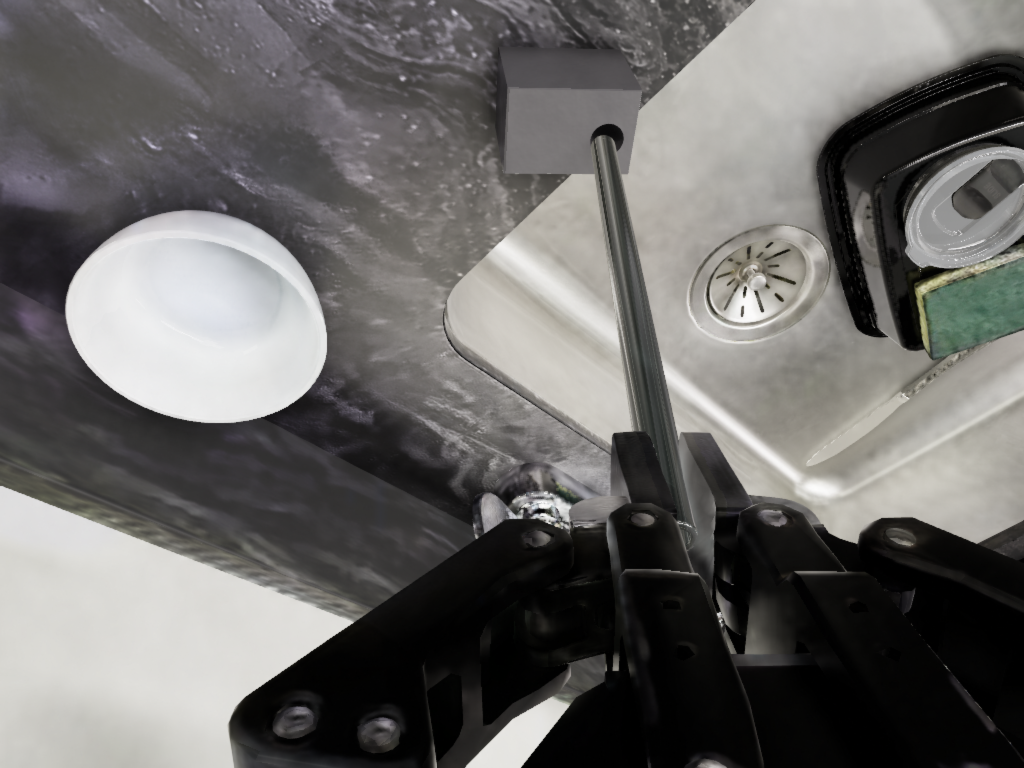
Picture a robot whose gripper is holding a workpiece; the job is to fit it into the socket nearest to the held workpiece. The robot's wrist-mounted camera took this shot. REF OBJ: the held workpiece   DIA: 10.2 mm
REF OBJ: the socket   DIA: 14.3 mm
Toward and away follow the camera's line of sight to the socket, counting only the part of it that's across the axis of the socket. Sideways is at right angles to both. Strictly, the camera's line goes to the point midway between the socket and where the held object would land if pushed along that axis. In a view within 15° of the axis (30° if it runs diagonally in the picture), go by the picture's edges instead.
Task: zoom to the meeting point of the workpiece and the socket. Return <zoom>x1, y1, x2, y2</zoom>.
<zoom>530, 80, 640, 190</zoom>
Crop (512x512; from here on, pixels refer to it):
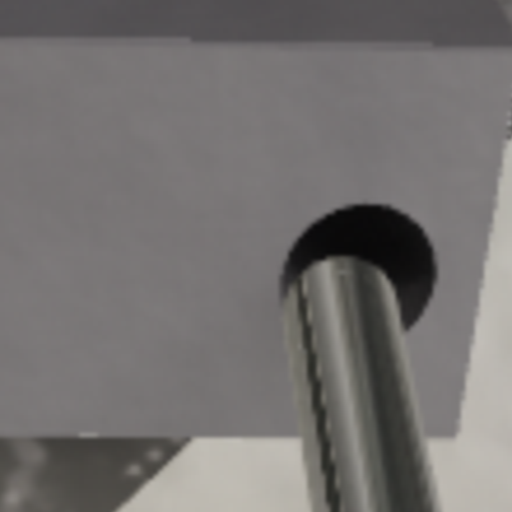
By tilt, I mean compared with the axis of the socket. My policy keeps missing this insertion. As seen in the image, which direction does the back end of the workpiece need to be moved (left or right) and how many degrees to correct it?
Right, 4 degrees
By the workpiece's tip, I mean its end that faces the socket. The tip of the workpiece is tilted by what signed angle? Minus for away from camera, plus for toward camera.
-6°
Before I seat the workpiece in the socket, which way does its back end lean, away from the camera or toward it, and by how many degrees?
Toward the camera, by 6 degrees.
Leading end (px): (339, 312)
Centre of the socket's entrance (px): (358, 280)
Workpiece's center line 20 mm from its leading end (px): (355, 400)
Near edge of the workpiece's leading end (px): (319, 261)
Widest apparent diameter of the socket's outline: 163 px
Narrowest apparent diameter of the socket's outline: 142 px
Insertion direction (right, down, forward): [-0.09, -0.67, 0.74]
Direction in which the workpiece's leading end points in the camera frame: [0.03, -0.62, 0.79]
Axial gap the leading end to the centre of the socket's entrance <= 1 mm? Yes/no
No
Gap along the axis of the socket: 6 mm
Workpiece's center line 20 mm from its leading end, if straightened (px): (380, 415)
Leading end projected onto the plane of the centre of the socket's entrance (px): (327, 282)
